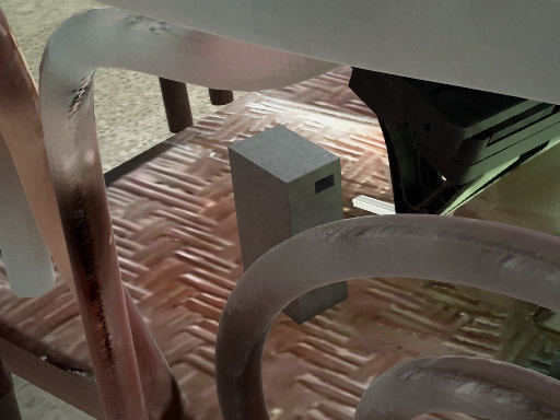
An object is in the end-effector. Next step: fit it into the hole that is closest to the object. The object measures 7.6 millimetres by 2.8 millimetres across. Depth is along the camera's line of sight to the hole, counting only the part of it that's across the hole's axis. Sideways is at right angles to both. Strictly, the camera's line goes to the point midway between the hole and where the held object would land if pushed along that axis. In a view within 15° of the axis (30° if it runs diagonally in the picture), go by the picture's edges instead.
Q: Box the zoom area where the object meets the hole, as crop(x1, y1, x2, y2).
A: crop(270, 120, 410, 260)
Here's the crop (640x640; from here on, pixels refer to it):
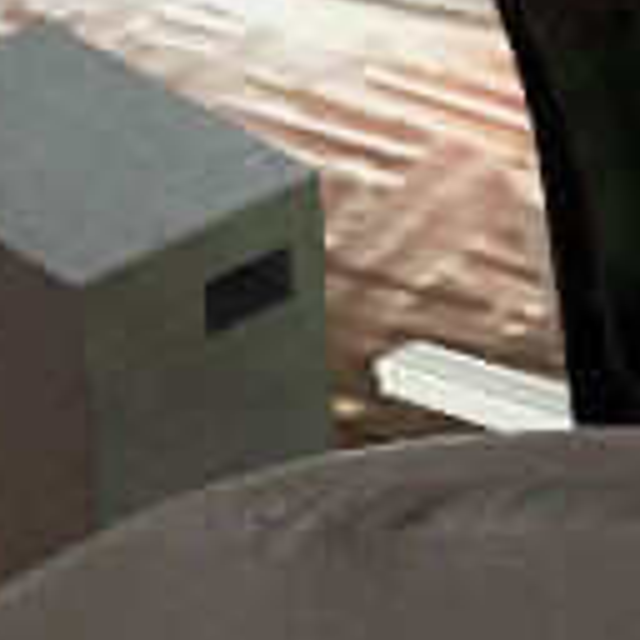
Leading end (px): [396, 365]
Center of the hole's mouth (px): [249, 289]
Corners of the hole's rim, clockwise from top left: [203, 283], [290, 241], [294, 295], [207, 337]
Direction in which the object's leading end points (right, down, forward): [-0.58, -0.22, 0.78]

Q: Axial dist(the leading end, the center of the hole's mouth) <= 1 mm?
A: No
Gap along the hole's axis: 17.7 mm
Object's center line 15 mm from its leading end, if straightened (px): [503, 428]
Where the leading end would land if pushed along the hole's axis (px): [277, 294]

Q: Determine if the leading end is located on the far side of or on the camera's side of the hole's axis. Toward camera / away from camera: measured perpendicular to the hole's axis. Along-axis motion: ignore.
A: Far side

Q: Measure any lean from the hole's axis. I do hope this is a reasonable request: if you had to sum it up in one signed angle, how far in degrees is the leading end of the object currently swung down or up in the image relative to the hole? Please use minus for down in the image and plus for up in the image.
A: -9°

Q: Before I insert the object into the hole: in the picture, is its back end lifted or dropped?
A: Lifted

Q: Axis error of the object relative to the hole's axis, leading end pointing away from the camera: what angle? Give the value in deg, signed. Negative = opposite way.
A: +8

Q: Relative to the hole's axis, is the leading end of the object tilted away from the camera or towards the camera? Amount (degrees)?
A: 8 degrees away
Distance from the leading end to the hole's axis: 4.1 mm
